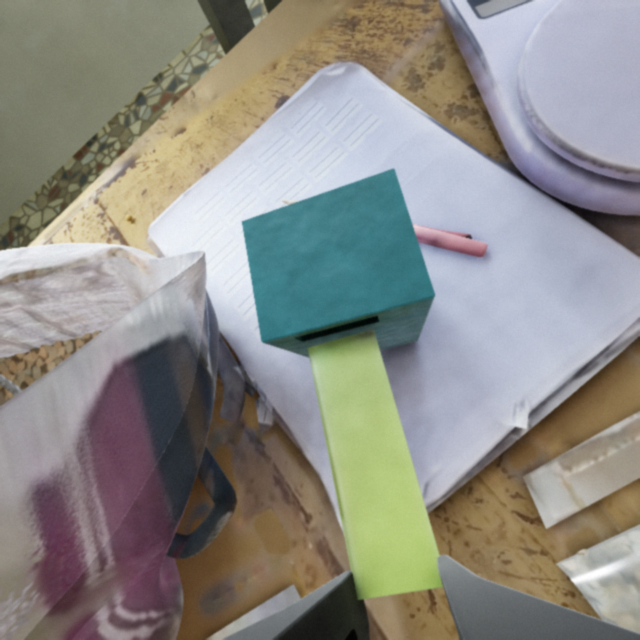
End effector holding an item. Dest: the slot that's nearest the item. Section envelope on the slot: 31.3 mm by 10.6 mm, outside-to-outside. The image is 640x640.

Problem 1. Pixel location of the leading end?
[341, 340]
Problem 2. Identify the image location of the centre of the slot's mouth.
[337, 329]
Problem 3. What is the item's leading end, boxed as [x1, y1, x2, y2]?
[307, 329, 374, 351]
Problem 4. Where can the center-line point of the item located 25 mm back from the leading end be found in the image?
[357, 407]
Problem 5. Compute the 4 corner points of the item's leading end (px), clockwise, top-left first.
[307, 347], [373, 329], [374, 333], [310, 351]
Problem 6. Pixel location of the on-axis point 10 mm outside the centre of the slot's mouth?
[343, 355]
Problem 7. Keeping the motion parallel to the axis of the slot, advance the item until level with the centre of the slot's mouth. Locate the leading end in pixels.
[338, 330]
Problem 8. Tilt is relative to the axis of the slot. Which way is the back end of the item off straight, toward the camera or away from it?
Toward the camera, by 9°.
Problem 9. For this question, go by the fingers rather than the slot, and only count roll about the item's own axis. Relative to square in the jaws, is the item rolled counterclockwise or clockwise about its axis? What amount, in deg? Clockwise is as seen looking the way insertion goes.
2° clockwise
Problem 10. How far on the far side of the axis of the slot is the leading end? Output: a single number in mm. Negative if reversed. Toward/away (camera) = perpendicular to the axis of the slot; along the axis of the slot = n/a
2
